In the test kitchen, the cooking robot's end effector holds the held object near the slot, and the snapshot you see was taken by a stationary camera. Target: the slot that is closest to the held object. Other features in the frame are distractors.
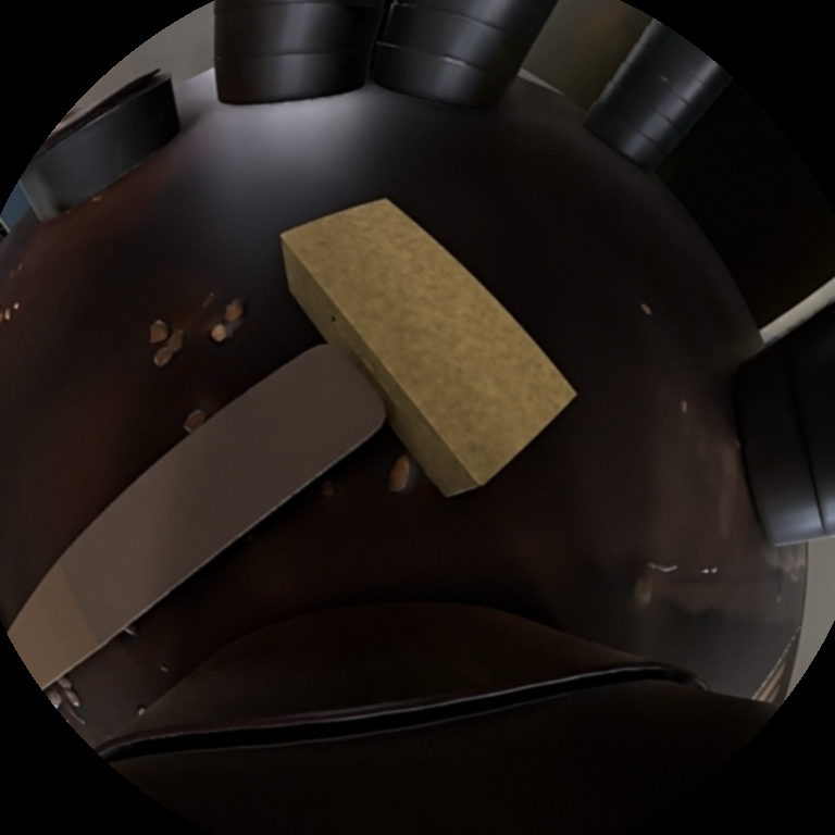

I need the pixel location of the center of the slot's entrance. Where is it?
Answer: (363, 358)

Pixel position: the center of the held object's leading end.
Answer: (362, 373)

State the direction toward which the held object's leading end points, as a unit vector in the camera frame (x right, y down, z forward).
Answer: [0.76, -0.57, 0.30]

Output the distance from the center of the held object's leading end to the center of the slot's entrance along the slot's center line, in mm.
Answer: 2.4 mm

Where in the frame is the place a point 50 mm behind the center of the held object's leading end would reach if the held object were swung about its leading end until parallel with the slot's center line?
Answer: (193, 486)

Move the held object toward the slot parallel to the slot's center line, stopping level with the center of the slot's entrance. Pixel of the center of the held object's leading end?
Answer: (370, 369)

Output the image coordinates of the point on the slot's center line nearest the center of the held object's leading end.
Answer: (355, 363)

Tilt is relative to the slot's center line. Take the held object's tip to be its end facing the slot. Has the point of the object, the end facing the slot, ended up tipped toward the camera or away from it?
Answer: Toward the camera

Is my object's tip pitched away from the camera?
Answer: No.

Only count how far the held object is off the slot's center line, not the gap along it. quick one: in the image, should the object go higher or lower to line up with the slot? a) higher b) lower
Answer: a

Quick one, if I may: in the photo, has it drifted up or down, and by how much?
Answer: Down, 3.2 mm

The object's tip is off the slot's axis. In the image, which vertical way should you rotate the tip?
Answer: Down

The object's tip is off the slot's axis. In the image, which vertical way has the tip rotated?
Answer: Up

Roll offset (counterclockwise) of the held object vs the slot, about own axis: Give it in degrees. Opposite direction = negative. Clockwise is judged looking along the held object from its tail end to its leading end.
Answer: 2

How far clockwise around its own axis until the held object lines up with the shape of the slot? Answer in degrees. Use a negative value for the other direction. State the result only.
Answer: 2
